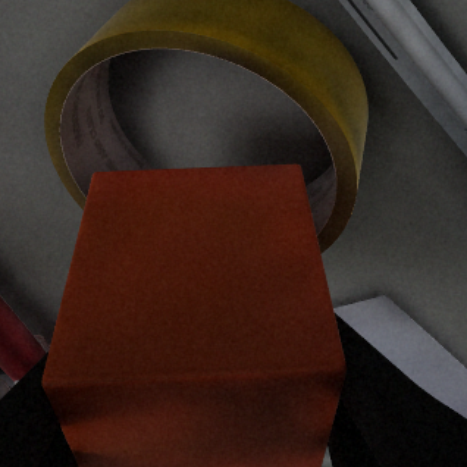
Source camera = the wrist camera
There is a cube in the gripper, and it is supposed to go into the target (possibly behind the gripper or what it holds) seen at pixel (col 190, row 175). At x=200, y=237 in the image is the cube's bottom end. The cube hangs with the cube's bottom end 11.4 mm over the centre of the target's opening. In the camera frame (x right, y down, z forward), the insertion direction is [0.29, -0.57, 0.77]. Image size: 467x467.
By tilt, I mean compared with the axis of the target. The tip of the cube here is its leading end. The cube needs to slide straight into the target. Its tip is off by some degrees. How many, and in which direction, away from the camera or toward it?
6 degrees, away from the camera.
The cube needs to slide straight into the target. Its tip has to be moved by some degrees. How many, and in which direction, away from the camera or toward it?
6 degrees, toward the camera.
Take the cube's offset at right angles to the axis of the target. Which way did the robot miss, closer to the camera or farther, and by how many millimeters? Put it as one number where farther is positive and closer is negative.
+7.8 mm
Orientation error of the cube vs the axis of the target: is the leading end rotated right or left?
Left
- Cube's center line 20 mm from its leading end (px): x=202, y=305
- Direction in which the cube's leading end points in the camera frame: [-0.04, -0.59, 0.80]
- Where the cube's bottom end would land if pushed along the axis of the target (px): x=213, y=206
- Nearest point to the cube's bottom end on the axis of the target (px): x=175, y=204
